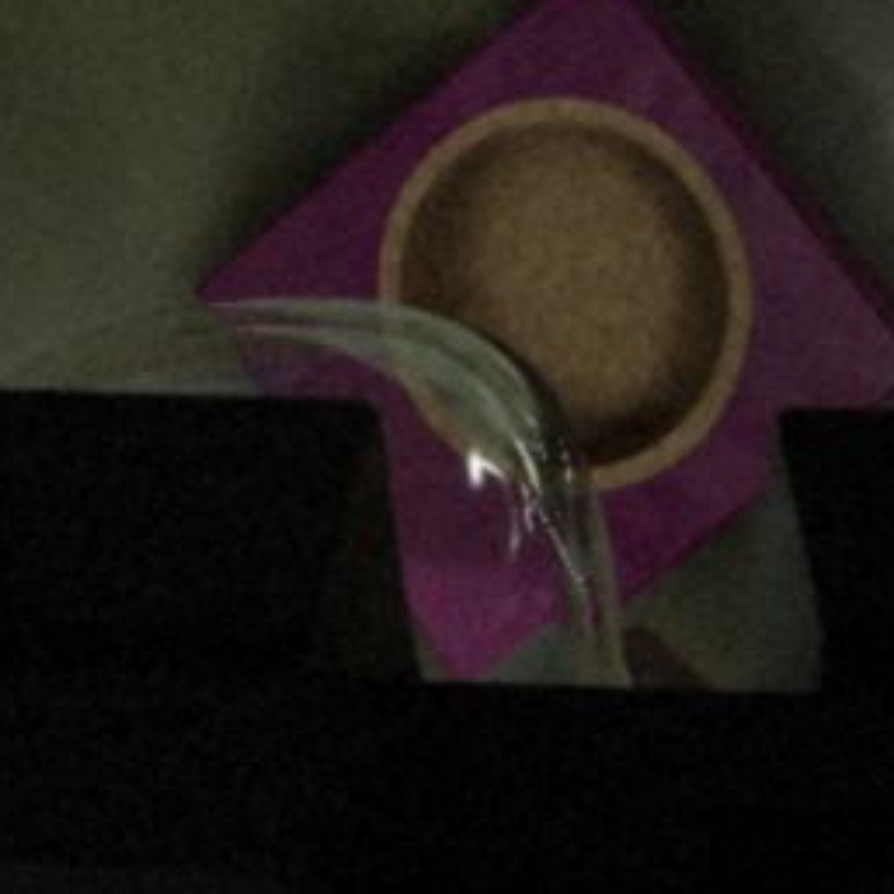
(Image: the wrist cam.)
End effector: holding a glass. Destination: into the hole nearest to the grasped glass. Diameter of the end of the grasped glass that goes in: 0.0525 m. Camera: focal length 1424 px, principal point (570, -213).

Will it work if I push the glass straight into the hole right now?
No. Tilt the glass's rear end 3° left, pivoting on its leading end. Shift the glass 12 mm right and 20 mm up in the image. Then guide it straight in.
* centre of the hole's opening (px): (559, 292)
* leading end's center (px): (426, 482)
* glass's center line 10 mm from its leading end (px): (407, 505)
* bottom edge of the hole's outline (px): (559, 470)
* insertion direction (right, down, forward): [0.22, 0.12, 0.97]
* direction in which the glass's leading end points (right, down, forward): [0.16, 0.15, 0.98]
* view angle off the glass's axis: 22°
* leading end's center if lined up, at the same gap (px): (507, 343)
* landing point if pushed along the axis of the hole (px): (488, 411)
